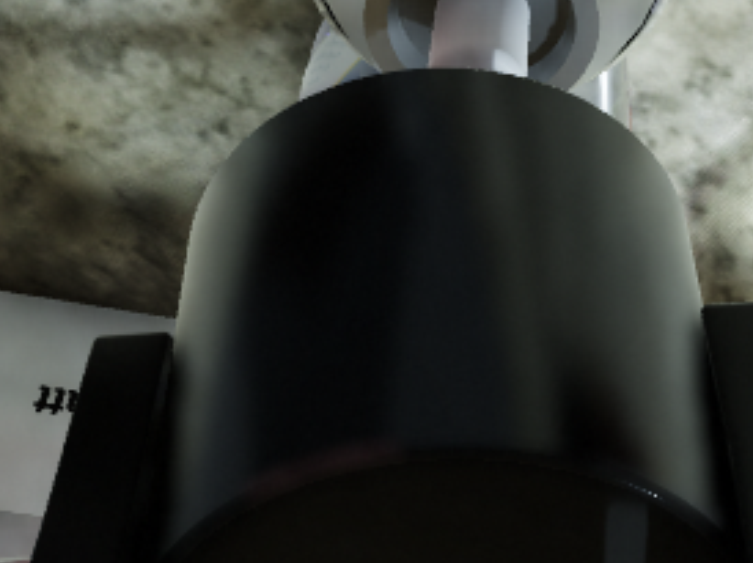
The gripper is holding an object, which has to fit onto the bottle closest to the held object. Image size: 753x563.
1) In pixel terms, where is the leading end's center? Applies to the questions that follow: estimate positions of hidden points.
(440, 265)
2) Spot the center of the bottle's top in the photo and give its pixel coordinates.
(475, 90)
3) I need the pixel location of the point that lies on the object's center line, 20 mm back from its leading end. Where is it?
(443, 413)
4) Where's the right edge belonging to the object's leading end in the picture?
(685, 273)
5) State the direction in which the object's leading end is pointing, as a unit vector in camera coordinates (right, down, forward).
[-0.04, -0.56, 0.83]
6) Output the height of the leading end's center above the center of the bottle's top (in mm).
31.5
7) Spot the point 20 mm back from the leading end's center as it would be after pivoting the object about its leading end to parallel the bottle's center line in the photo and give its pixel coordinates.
(425, 410)
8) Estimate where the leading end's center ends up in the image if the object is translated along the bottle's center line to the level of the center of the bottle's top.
(458, 86)
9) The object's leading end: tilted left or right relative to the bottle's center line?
Left
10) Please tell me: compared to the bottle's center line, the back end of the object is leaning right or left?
Right
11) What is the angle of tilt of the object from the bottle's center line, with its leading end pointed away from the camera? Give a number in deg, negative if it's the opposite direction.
-1
